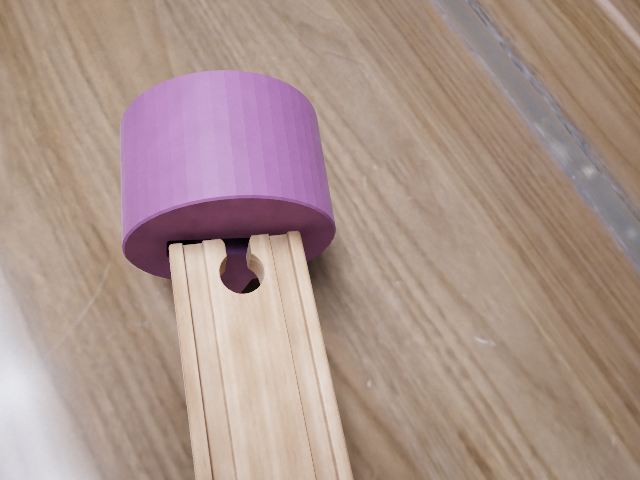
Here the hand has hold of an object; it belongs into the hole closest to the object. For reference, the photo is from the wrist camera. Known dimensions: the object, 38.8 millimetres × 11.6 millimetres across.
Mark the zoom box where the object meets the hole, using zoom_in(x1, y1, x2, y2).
zoom_in(110, 110, 480, 480)
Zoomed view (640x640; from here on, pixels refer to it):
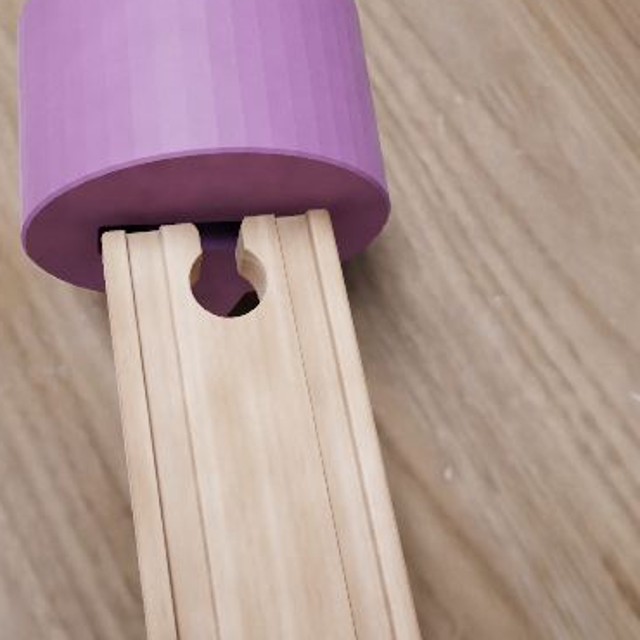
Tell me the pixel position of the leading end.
(215, 232)
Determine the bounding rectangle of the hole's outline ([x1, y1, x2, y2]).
[97, 217, 326, 254]
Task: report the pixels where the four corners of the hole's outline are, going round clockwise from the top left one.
(97, 226), (326, 217), (313, 244), (97, 254)
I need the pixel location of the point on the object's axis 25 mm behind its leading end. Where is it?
(238, 368)
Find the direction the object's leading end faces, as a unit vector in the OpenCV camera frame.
[-0.21, -0.89, 0.40]
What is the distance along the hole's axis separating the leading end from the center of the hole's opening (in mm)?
1.6
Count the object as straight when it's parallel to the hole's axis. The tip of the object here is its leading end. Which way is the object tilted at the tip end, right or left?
Left
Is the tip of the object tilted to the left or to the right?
The tip is tilted to the left.
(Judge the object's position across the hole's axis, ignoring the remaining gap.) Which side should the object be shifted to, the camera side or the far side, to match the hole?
The far side, 5.2 mm.
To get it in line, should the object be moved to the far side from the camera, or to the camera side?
To the far side from the camera, 5.2 mm.
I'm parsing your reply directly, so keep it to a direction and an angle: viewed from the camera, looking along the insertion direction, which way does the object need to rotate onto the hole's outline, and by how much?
clockwise 2°
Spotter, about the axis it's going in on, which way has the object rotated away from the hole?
Counterclockwise
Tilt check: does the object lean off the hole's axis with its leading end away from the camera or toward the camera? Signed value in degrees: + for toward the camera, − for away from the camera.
-1
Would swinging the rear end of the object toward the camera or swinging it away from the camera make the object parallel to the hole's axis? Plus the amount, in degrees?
1 degree away
